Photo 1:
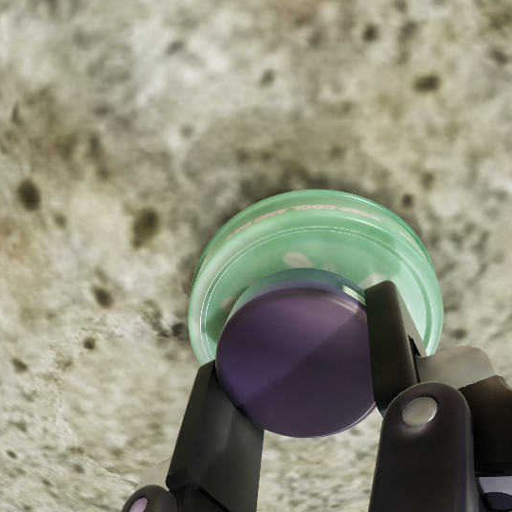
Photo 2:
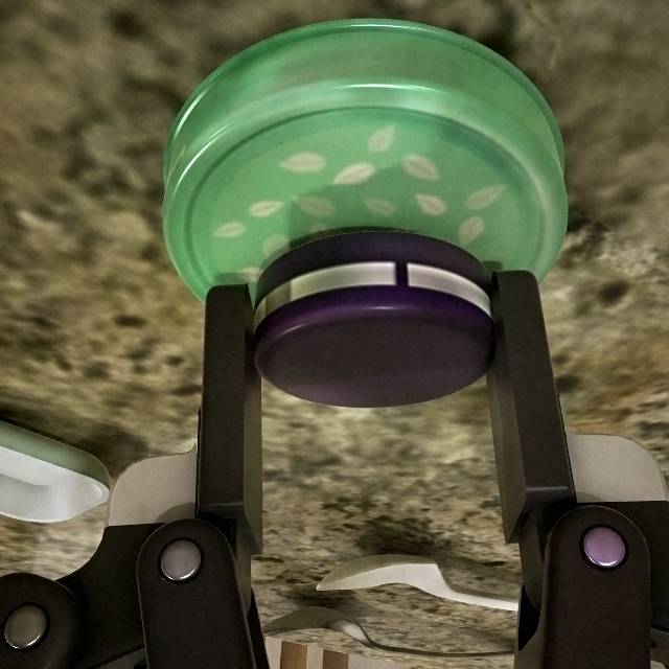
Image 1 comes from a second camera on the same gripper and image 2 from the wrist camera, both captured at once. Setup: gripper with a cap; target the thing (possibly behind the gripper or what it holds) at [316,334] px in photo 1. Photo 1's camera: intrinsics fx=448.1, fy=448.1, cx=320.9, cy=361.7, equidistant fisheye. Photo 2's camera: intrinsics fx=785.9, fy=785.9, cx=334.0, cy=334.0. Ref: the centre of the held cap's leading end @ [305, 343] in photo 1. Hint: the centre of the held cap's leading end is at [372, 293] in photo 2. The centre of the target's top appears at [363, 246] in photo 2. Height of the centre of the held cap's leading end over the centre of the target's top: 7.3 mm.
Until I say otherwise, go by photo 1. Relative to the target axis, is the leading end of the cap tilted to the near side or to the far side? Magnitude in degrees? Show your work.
Leading end at [305, 343]
10 mm back along its center line: [303, 365]
If it were straight, that would be at [306, 370]
The difference has a component of 4.7 px to the near side
At about 3.38 px/mm, that's 4.7 / 3.38 = 1.4 mm
Its tail end leans asin(1.4 / 10) = 8° that way, so its leading end points to the far side
=> Far side, 8°

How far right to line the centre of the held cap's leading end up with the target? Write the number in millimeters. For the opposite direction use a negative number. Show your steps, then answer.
Leading end at [305, 343], target at [316, 334]
Gap along the axis ≈ 7.3 mm
Pushed straight on, it lands at [305, 326]
Its miss has a component of 10.9 px left
Scale that way ≈ 3.86 px/mm
Offset = 10.9 / 3.86 = 2.8 mm
=> 2.8

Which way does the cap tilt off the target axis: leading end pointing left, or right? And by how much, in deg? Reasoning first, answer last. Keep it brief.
Leading end at [305, 343]
10 mm back along its center line: [303, 365]
If it were straight, that would be at [306, 370]
The difference has a component of 3.4 px left
At about 4.42 px/mm, that's 3.4 / 4.42 = 0.8 mm
Its tail end leans asin(0.8 / 10) = 5° that way, so its leading end points right
=> Right, 5°

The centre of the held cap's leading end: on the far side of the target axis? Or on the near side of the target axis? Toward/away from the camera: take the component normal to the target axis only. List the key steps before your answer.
Photo 1: leading end at [305, 343], target at [316, 334]
Photo 2: leading end at [372, 293], target at [363, 246]
Let g be the gap along the axis, d the offset away from photo 1's camera, and s the offset to the right in photo 1
s ≈ -2.8 mm
In photo 1 it looks 2.1 mm out along the axis: 0.59 g + 0.81 d + 0.02 s = 2.1
In photo 2 it looks 7.9 mm out along the axis: 0.75 g - 0.59 d - 0.3 s = 7.9
Solving: g = 7.3 mm, d = -2.7 mm
=> Near side

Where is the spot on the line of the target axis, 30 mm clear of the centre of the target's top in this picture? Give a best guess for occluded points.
[322, 418]

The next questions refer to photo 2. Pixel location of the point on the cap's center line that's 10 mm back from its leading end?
[374, 347]

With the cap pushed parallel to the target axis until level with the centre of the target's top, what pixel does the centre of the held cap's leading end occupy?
[371, 260]

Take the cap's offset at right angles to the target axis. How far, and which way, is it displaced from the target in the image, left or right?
1.3 mm right

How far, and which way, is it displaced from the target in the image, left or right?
1.3 mm right

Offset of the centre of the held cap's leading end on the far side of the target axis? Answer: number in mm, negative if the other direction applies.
3.7
